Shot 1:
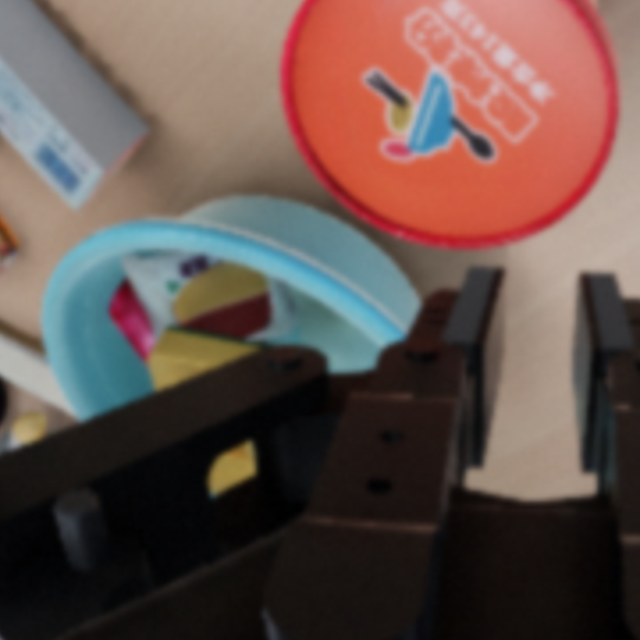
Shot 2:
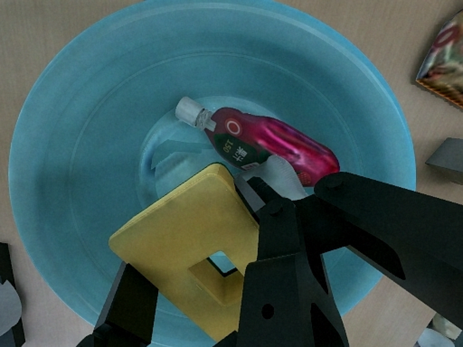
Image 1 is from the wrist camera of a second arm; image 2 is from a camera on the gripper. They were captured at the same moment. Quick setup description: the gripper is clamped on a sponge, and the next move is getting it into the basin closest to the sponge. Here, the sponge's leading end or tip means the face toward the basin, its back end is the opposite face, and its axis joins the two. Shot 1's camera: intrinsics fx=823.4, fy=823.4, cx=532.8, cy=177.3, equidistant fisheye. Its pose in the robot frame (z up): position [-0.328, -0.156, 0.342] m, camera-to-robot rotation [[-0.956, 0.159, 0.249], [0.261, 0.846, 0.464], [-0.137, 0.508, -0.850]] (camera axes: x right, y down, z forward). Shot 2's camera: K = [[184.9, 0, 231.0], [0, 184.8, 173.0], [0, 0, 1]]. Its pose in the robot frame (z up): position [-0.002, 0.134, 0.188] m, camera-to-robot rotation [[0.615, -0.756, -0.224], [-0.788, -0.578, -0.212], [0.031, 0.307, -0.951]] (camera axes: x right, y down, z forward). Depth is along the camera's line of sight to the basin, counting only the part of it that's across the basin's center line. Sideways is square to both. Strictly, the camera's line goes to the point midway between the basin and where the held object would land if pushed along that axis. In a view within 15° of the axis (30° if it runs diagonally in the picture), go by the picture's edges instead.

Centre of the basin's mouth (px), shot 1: x=240, y=409
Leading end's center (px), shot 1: x=240, y=406
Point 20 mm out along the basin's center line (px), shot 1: x=226, y=436
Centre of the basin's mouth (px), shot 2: x=219, y=227
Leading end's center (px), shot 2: x=222, y=247
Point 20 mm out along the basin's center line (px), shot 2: x=218, y=248
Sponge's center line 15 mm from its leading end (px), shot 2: x=221, y=265
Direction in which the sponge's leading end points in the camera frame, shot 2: [-0.03, -0.32, 0.95]
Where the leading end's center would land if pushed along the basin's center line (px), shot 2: x=222, y=240
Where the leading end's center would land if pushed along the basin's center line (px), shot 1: x=245, y=398

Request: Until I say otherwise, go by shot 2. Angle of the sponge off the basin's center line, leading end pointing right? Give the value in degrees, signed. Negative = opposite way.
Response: 0

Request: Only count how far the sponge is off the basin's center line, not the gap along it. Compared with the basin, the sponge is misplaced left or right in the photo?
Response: Right

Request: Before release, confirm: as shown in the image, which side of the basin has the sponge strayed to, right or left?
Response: Right

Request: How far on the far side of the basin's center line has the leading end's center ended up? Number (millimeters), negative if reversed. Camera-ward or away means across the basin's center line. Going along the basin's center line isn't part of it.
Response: 10.7

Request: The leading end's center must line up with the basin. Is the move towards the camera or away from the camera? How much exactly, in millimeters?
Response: 10.7 mm towards
